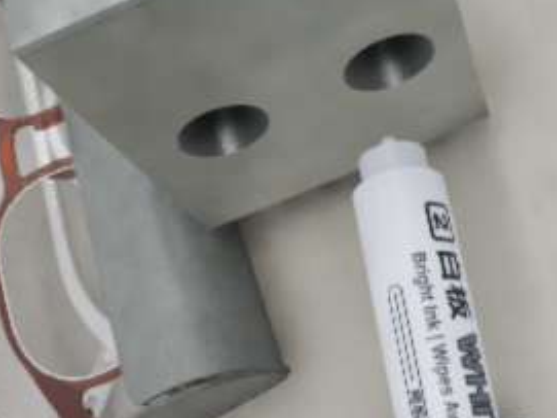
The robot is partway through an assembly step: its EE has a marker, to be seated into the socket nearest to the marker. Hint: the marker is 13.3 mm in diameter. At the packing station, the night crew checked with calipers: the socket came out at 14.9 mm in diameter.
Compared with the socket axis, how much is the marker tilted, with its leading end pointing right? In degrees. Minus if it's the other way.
8.3
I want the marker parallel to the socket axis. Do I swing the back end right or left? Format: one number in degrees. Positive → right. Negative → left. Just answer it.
8.3
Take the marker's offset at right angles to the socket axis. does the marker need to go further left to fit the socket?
no
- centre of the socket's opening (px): (389, 63)
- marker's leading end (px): (387, 137)
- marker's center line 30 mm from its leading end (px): (428, 330)
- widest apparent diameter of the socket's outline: 97 px
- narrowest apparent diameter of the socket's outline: 48 px
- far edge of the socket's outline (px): (397, 84)
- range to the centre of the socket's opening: 15.5 cm
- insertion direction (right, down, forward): [-0.32, -0.80, 0.52]
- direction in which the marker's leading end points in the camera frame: [-0.18, -0.84, 0.52]
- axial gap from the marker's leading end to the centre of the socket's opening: 12 mm
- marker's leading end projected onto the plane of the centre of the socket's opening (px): (362, 74)
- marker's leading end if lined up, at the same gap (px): (414, 126)
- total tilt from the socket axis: 8.3 deg
